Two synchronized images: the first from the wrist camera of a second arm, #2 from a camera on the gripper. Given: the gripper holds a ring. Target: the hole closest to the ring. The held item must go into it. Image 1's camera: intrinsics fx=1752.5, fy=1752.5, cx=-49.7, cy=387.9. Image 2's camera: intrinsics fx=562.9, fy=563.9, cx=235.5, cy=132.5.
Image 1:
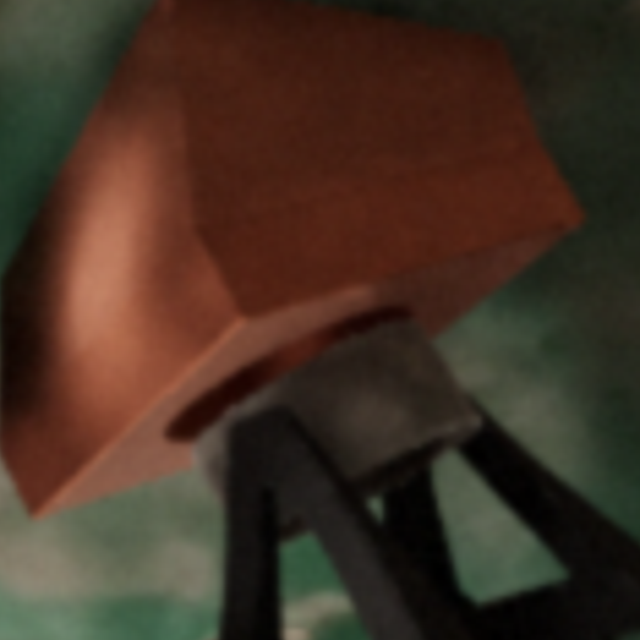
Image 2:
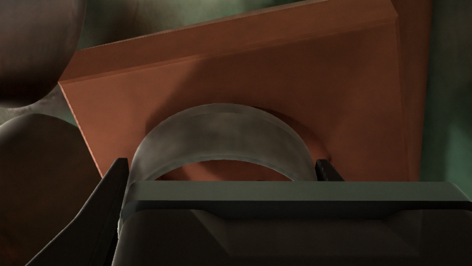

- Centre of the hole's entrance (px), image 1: (288, 376)
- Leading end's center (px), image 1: (303, 388)
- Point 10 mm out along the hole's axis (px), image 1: (308, 415)
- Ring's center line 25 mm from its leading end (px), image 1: (363, 486)
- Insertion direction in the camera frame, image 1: [-0.41, -0.87, 0.28]
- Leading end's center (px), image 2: (222, 181)
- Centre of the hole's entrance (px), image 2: (240, 186)
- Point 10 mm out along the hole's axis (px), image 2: (240, 206)
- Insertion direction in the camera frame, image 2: [0.03, -0.57, 0.82]
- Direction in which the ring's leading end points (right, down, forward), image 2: [-0.02, -0.54, 0.84]
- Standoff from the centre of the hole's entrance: 5.7 mm
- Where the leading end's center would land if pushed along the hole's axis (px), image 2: (223, 170)
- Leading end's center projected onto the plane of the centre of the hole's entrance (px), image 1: (291, 366)
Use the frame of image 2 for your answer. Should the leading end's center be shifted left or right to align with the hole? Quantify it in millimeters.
Right, 5.8 mm
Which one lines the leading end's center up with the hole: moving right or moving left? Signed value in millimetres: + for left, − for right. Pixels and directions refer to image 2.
-5.8
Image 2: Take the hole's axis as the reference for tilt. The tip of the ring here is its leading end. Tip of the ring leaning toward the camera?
No
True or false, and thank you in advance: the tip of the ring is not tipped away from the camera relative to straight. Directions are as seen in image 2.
False
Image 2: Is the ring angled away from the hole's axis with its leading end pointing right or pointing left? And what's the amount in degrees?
Left, 3 degrees
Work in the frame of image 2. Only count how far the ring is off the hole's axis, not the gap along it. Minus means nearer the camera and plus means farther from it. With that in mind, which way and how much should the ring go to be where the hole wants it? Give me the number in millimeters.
+6.1 mm
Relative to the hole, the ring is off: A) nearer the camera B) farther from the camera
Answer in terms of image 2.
A
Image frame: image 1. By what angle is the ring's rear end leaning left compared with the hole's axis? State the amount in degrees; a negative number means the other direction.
-3
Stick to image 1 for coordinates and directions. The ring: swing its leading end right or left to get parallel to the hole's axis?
Right
